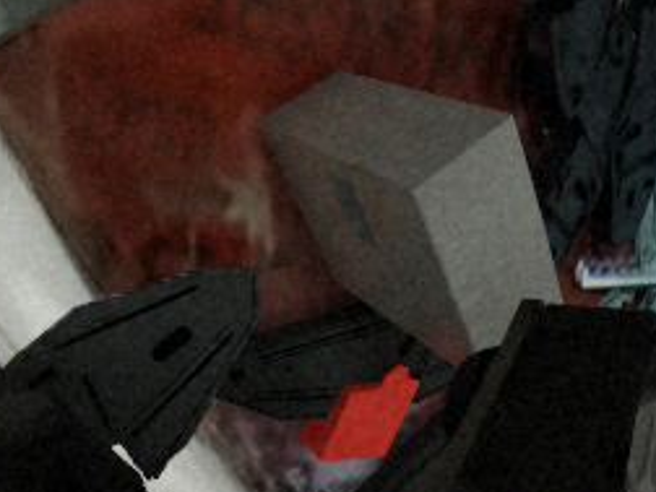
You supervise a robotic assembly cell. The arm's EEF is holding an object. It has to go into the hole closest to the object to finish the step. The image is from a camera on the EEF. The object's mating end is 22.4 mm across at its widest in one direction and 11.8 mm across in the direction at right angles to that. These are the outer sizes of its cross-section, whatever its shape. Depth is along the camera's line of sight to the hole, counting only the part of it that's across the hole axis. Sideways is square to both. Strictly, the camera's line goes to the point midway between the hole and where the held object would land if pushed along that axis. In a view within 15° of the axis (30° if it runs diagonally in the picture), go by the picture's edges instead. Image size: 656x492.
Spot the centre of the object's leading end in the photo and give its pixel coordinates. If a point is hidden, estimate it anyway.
[251, 272]
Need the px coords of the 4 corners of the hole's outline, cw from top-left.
[325, 169], [349, 181], [379, 250], [354, 235]
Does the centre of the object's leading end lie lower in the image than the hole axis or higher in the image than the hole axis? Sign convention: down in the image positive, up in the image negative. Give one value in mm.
-1.8
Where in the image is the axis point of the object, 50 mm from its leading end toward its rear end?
[106, 397]
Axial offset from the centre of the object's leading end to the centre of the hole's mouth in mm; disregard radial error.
31.5 mm
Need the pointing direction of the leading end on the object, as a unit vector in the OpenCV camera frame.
[0.71, -0.57, 0.42]
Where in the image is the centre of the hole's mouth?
[352, 209]
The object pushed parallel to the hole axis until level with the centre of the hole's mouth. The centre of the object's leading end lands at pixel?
[344, 207]
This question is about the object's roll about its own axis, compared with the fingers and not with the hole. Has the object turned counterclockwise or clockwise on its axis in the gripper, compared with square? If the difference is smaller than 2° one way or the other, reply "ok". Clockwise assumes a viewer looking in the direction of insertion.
Counterclockwise
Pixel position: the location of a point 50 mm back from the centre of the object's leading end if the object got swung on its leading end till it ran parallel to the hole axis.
[92, 377]
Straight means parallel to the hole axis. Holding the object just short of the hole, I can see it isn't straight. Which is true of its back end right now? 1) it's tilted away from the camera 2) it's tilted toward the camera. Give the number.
2
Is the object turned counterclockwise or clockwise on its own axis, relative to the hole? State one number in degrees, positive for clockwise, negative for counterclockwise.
-21
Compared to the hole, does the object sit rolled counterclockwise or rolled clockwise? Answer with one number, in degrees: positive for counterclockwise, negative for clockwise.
+21
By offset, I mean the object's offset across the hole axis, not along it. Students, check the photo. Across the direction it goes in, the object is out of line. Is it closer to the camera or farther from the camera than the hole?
Farther
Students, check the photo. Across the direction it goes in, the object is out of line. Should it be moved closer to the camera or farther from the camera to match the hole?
Closer
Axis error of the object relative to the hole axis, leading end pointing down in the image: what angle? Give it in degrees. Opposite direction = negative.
-7
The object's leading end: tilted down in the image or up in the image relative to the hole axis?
Up
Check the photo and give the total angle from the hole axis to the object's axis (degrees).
10°
